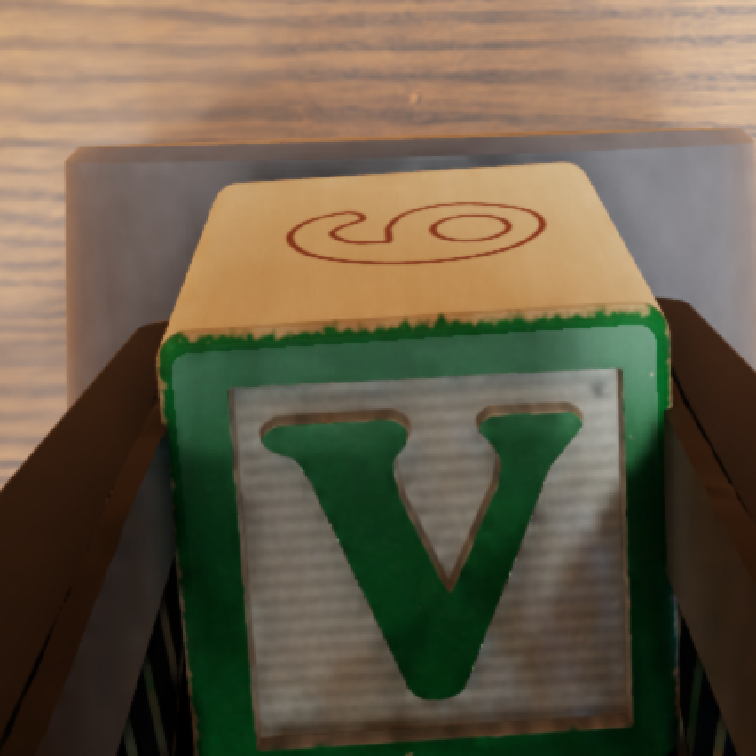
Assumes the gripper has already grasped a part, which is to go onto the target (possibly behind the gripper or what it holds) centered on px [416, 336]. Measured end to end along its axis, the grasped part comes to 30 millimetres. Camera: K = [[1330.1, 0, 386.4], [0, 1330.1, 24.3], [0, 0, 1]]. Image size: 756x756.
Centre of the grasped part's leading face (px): (410, 345)
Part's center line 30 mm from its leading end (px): (426, 560)
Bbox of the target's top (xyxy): [308, 141, 527, 534]
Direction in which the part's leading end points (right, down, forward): [-0.01, -0.18, 0.98]
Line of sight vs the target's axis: 9 deg
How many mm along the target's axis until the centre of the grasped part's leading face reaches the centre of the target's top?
Hard to tell from nearly end-on: roughly 0 to 7 mm. A side view would settle it.
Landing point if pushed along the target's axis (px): (410, 335)
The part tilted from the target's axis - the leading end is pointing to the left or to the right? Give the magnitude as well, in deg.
Left, 1 deg
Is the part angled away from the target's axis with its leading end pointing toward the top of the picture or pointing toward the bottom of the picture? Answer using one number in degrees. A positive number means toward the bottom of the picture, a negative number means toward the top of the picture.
-15
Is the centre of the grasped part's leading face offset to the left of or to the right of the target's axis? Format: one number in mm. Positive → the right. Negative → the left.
-0.6
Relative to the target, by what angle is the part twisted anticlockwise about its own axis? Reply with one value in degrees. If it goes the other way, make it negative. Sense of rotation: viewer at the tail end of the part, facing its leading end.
2
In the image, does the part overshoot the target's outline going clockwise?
No.
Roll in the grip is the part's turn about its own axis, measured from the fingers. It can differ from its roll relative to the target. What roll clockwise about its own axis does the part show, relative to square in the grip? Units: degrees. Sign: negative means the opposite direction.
-1
